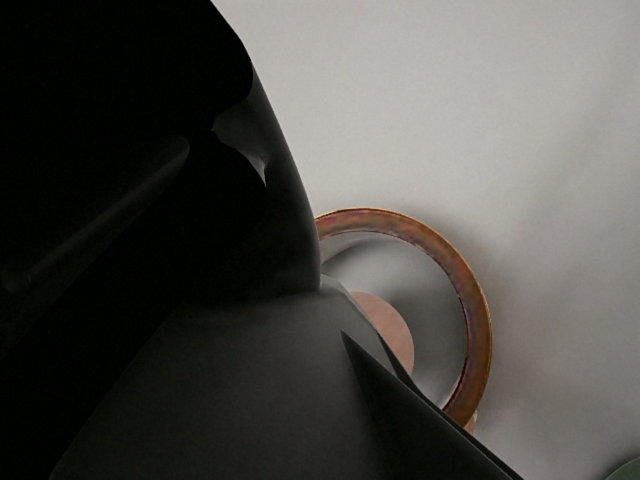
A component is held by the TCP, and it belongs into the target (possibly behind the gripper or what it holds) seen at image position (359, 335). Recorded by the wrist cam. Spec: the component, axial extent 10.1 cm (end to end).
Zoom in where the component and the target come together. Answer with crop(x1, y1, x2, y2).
crop(190, 100, 570, 480)
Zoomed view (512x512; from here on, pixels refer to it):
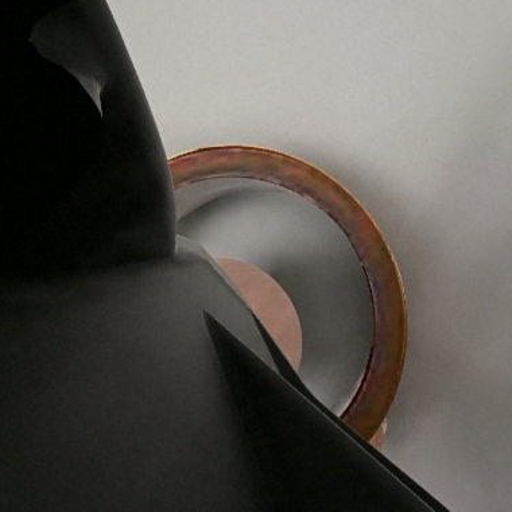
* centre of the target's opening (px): [227, 316]
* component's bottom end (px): [221, 338]
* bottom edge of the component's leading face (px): [222, 420]
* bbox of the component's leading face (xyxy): [145, 257, 302, 420]
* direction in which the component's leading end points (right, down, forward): [0.29, 0.09, 0.95]
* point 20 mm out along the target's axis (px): [210, 323]
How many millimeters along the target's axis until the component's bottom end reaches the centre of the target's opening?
Can't tell exactly from nearly end-on: probably 0 to 17 mm. A side view would help.
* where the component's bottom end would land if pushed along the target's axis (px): [223, 336]
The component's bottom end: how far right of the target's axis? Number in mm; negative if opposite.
-1.1
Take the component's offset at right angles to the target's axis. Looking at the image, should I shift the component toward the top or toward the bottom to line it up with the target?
Shift it toward the top of the image.
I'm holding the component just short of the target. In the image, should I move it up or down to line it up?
up
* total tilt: 1°
